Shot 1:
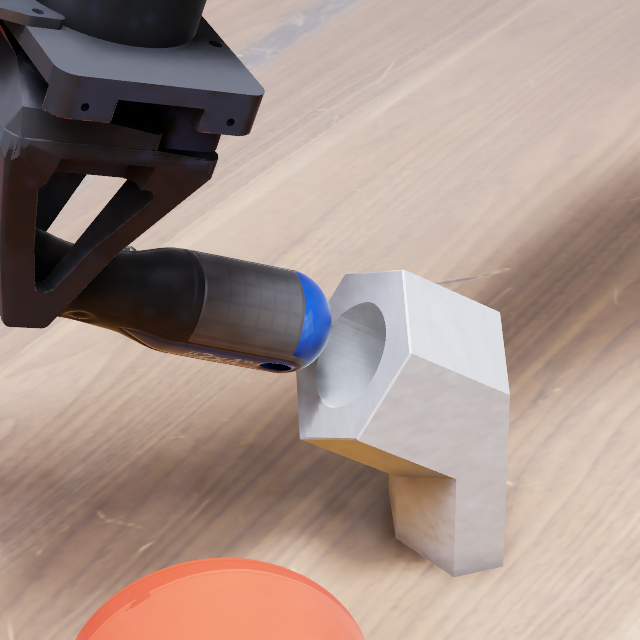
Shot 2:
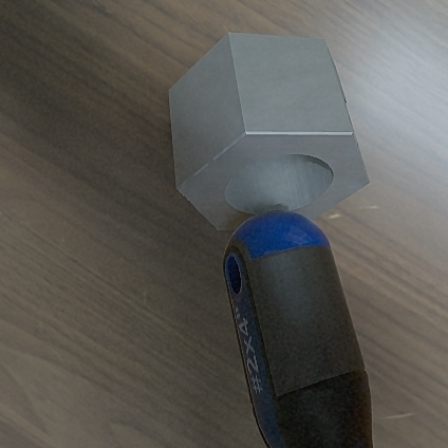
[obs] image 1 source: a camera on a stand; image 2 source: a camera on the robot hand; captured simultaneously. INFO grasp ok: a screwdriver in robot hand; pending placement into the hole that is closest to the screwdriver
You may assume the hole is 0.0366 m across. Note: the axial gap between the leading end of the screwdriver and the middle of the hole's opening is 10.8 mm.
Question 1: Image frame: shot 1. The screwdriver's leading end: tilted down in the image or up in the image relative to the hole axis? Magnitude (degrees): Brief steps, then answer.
Leading end at (322, 328)
50 mm back along its center line: (186, 302)
If it were straight, that would be at (197, 276)
The difference has a component of 28.7 px down in the image
At about 3.18 px/mm, that's 28.7 / 3.18 = 9.0 mm
Its rear end leans asin(9.0 / 50) = 10° that way, so its leading end points up in the image
Answer: 10° up
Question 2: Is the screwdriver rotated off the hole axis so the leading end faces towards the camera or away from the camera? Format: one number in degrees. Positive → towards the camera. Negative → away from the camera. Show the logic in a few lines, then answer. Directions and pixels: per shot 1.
If it were straight, the screwdriver would be seen about 59° from end-on
It's seen about 61° from end-on
Its rear end leans 61 - 59 = 2° away from the camera, so its leading end points towards the camera
Answer: 2
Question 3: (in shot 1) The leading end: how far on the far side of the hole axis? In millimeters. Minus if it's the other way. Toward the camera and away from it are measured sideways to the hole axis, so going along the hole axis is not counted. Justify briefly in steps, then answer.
Shot 1: leading end at (322, 328), hole at (350, 354)
Shot 2: leading end at (266, 216), hole at (279, 186)
Let g be the gap along the axis, d the offset away from shot 1's camera, and s the offset downward in shot 1
s ≈ -4.2 mm
In shot 1 it looks 11.5 mm out along the axis: 0.85 g + 0.53 d = 11.5
In shot 2 it looks -5.9 mm across the axis (right is positive): -0.89 d + 0.46 s = -5.9
Solving: g = 10.7 mm, d = 4.5 mm
Answer: 4.5
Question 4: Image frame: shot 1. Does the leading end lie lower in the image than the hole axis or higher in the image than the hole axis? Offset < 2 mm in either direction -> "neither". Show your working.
Leading end at (322, 328), hole at (350, 354)
Gap along the axis ≈ 10.8 mm
Pushed straight in, it lands at (348, 339)
Its miss has a component of 13.0 px up in the image
Scale that way ≈ 3.06 px/mm
Offset = 13.0 / 3.06 = 4.2 mm
Answer: higher
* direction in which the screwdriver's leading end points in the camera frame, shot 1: [0.86, 0.17, 0.48]
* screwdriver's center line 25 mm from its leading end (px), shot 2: (285, 292)
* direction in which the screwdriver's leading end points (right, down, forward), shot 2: [-0.28, -0.88, 0.39]
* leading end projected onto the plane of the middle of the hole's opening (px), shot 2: (261, 187)
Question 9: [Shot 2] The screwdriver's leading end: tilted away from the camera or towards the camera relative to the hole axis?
towards
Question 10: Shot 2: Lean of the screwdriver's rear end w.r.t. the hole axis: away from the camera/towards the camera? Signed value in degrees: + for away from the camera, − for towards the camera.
10
